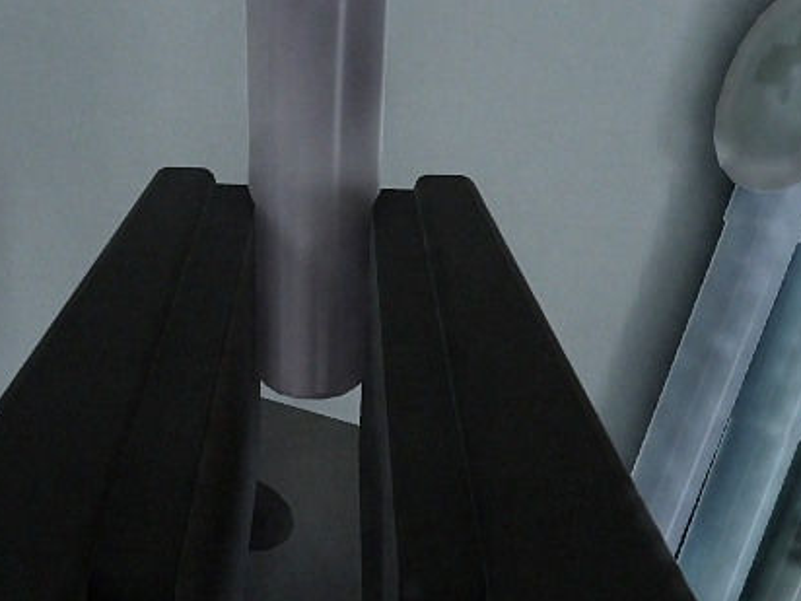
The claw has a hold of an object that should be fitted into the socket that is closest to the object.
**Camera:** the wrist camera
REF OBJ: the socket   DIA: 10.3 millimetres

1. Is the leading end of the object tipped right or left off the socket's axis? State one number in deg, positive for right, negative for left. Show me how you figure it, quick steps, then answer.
Leading end at [311, 377]
20 mm back along its center line: [315, 105]
If it were straight, that would be at [402, 120]
The difference has a component of 88.0 px left
At about 15.25 px/mm, that's 88.0 / 15.25 = 5.8 mm
Its rear end leans asin(5.8 / 20) = 17° that way, so its leading end points right
Answer: +17
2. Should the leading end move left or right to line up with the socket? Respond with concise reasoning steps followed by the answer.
Leading end at [311, 377], socket at [232, 508]
Gap along the axis ≈ 13.2 mm
Pushed straight in, it lands at [261, 516]
Its miss has a component of 30.4 px right
Scale that way ≈ 12.64 px/mm
Offset = 30.4 / 12.64 = 2.4 mm
Answer: Left
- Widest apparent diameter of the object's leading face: 118 px
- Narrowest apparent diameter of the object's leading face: 53 px
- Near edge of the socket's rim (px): [218, 546]
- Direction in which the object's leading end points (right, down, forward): [-0.02, 0.91, 0.42]
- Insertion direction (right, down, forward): [-0.31, 0.86, 0.42]
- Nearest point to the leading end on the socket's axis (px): [280, 367]
